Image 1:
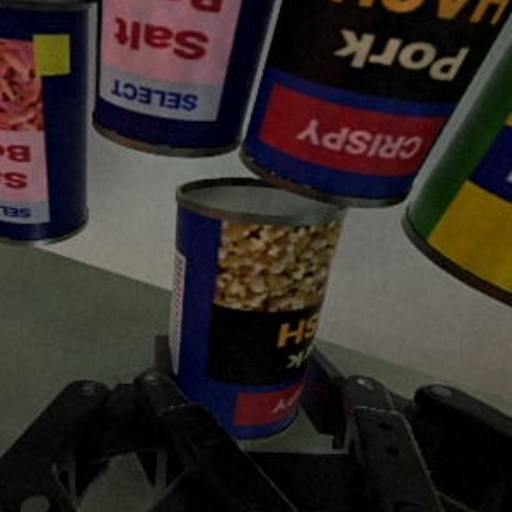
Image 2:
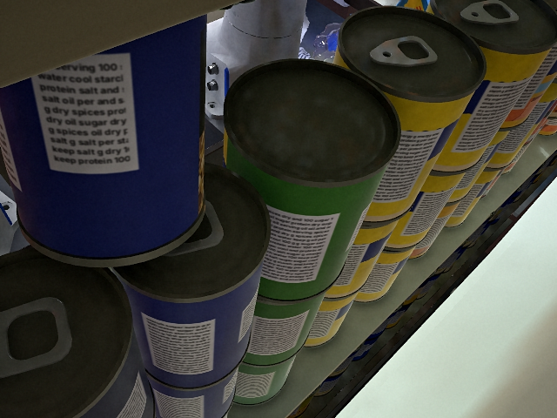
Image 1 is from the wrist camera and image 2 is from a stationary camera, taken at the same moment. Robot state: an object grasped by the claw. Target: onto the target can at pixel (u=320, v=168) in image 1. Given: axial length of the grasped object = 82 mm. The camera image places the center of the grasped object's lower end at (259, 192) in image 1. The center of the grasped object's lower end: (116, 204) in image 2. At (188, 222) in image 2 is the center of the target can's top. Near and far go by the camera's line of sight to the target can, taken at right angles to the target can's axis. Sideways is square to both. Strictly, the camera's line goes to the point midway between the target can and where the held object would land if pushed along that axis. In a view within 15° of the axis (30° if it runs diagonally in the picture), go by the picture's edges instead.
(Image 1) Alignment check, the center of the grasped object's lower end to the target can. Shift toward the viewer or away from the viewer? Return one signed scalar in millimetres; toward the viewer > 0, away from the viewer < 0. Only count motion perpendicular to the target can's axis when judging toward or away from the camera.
-14.7
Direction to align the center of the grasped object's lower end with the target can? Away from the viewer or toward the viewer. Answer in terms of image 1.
Away
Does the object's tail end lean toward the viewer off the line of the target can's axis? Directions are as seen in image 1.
Yes
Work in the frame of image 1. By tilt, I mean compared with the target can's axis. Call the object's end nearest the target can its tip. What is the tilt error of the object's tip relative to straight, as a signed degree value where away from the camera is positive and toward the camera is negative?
+11°
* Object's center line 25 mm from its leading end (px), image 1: (248, 266)
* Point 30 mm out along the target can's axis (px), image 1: (289, 246)
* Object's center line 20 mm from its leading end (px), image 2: (109, 147)
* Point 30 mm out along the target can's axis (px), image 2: (186, 156)
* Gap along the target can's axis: 6.5 mm
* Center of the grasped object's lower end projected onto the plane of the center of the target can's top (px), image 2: (119, 217)
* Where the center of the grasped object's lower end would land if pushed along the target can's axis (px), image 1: (265, 173)
